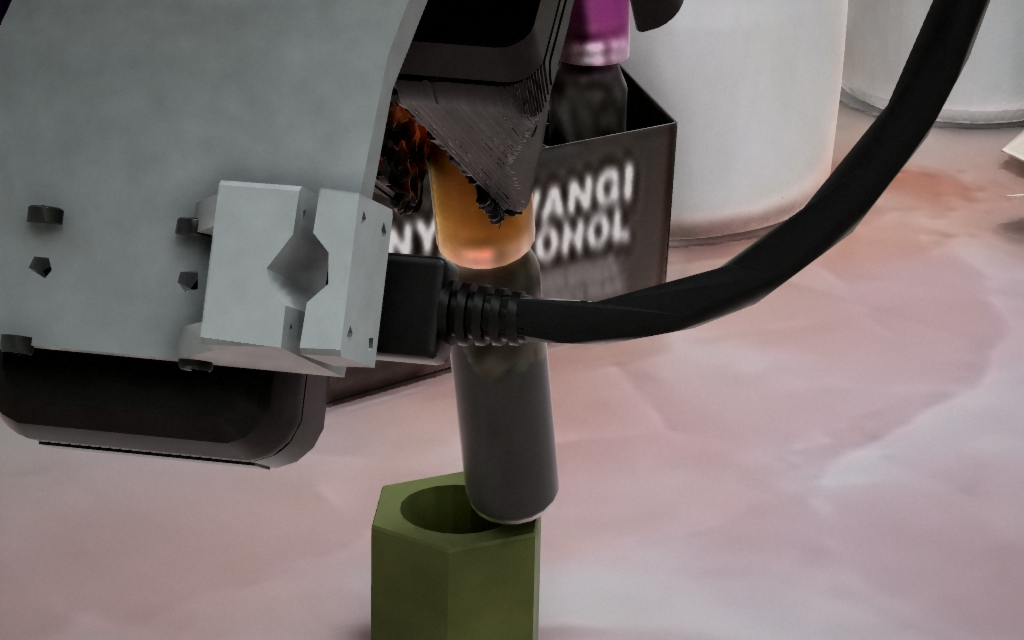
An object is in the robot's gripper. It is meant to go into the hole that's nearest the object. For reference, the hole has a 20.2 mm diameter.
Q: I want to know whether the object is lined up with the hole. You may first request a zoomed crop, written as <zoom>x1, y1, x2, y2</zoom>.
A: <zoom>250, 210, 680, 640</zoom>
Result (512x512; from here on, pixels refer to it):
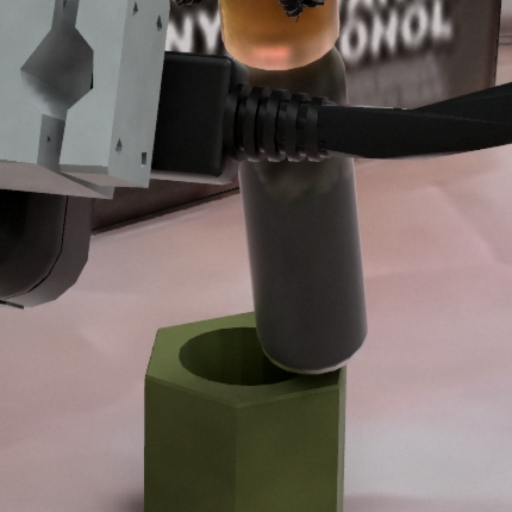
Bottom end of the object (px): [313, 336]
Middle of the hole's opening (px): [247, 355]
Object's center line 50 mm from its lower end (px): [288, 81]
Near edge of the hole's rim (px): [246, 385]
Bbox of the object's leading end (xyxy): [259, 298, 367, 375]
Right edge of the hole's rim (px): [316, 357]
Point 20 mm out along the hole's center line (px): [249, 231]
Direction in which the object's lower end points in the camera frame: [0.07, 0.74, 0.67]
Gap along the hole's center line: 4.8 mm
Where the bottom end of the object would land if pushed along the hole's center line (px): [312, 366]
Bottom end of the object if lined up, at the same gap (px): [247, 326]
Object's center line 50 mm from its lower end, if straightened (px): [320, 18]
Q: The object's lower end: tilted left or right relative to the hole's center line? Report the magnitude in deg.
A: Right, 5°
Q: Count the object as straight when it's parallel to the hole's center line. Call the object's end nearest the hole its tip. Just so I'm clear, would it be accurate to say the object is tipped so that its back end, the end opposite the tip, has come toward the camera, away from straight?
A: Yes
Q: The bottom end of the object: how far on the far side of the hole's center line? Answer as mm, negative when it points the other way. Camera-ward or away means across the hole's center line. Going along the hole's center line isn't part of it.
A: -3.2
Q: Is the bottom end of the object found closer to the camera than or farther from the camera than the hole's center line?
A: Closer
